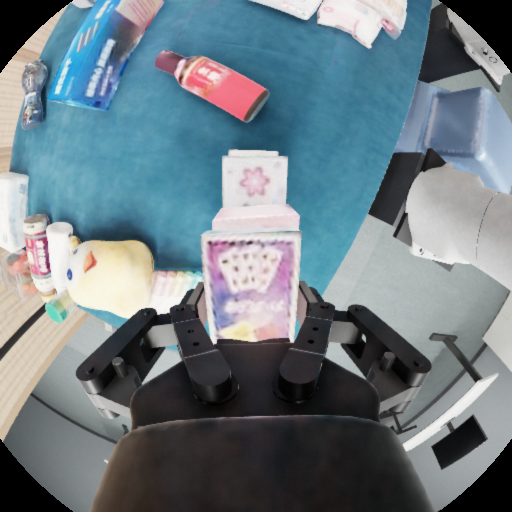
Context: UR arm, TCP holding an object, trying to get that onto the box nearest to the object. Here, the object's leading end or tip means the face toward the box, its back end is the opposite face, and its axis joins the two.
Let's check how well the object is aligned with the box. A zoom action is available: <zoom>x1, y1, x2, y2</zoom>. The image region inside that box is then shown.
<zoom>100, 160, 340, 400</zoom>
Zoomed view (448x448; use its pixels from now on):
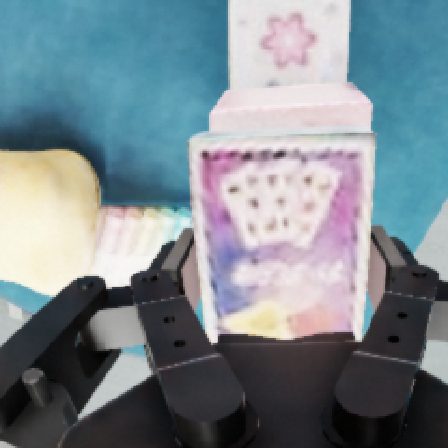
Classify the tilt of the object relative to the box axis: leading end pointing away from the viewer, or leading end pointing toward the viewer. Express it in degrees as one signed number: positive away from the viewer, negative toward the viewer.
8
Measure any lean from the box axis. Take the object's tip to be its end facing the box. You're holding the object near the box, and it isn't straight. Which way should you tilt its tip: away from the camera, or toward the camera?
toward
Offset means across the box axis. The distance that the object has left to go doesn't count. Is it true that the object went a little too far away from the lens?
Yes
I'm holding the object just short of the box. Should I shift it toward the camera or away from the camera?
I should shift it toward the camera.
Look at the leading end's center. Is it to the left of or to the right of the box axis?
Left
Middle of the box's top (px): (286, 217)
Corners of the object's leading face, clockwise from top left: (196, 127), (365, 125), (352, 337), (214, 339)
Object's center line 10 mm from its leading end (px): (282, 256)
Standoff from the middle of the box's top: 0.0176 m
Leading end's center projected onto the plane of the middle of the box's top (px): (282, 223)
